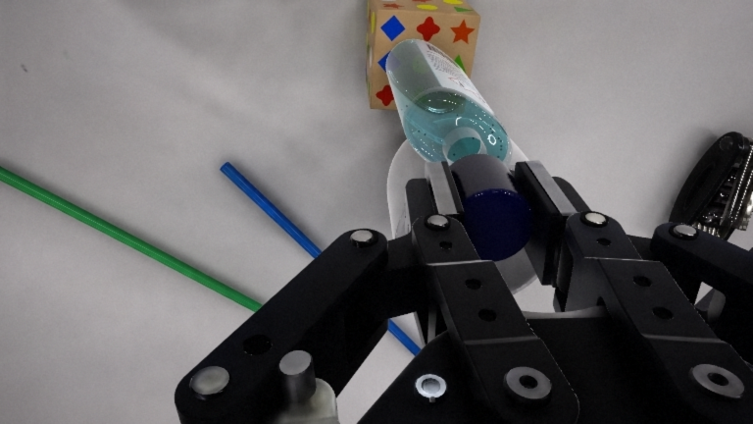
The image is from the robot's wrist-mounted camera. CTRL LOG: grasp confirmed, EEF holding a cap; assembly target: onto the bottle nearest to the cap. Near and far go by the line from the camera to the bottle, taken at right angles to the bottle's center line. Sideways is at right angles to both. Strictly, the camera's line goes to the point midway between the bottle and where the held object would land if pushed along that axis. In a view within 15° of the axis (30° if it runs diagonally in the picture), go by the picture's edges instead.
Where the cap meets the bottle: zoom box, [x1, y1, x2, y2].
[340, 70, 560, 290]
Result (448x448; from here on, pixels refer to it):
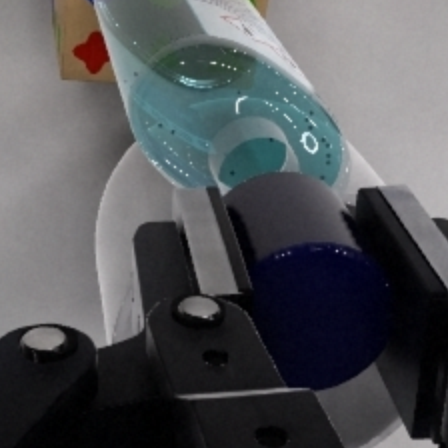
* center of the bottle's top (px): (248, 154)
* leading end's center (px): (275, 238)
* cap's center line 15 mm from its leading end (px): (294, 283)
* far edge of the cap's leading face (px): (304, 295)
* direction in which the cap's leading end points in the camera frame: [-0.02, -0.49, 0.87]
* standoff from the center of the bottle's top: 37.3 mm
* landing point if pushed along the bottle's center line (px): (229, 145)
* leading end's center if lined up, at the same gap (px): (298, 248)
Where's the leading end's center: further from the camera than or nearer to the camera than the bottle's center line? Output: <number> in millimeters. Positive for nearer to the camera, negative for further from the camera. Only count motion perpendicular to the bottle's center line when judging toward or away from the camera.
3.6
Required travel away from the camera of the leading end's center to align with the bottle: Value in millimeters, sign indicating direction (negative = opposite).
3.6
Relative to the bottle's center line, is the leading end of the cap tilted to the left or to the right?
right
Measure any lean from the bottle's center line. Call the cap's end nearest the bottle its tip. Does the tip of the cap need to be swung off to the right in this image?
No.
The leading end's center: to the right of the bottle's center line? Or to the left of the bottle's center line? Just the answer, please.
left
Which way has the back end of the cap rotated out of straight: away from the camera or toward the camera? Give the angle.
Toward the camera, 3°
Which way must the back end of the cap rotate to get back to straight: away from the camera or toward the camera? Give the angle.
Away from the camera, 3°
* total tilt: 4°
